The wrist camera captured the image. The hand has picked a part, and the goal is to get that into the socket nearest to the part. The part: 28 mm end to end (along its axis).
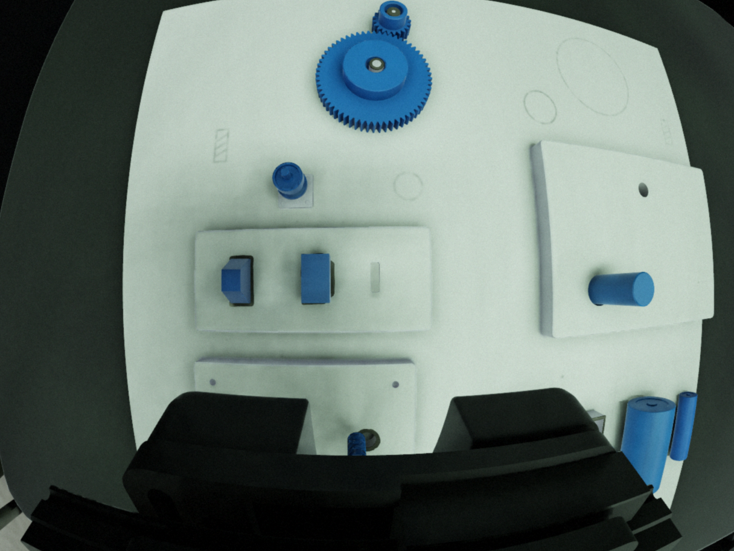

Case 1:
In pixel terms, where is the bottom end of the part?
(356, 438)

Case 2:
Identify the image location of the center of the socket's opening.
(367, 440)

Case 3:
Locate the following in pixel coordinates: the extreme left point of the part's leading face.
(347, 438)

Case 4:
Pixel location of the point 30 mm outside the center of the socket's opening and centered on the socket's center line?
(370, 467)

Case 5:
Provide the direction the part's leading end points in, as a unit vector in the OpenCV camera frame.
[0.00, -0.18, 0.98]

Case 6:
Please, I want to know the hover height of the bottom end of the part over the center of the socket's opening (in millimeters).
9 mm

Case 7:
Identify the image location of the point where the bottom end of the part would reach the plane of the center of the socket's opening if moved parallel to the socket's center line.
(355, 431)

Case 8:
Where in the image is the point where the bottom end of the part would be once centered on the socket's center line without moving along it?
(368, 447)

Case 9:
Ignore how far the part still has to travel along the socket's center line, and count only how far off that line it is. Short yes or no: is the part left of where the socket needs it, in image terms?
Yes

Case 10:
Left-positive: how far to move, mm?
-5 mm

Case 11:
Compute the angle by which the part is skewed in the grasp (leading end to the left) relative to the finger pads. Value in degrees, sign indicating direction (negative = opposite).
-1

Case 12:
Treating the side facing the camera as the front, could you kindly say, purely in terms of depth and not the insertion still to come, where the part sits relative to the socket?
In front of it

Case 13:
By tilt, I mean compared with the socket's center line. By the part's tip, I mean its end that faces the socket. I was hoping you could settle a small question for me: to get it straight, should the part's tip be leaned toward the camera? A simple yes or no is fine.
No
